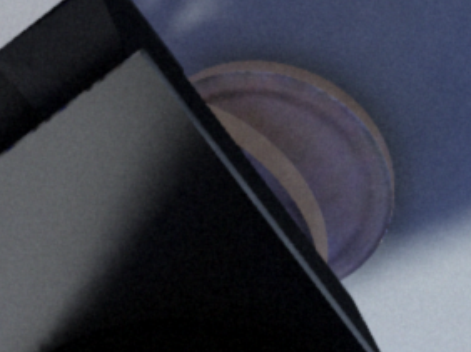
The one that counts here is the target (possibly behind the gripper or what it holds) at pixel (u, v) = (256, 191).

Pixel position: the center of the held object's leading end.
(191, 213)
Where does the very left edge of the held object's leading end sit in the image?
(75, 147)
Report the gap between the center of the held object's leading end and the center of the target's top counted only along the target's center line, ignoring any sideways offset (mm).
19.2 mm
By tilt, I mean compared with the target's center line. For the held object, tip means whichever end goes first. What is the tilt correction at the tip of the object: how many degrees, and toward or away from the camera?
11° away from the camera
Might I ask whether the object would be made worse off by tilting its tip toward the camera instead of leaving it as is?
Yes
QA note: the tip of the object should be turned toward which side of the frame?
Left
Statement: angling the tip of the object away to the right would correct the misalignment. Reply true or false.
false
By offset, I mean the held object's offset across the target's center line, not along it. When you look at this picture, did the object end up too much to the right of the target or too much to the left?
left
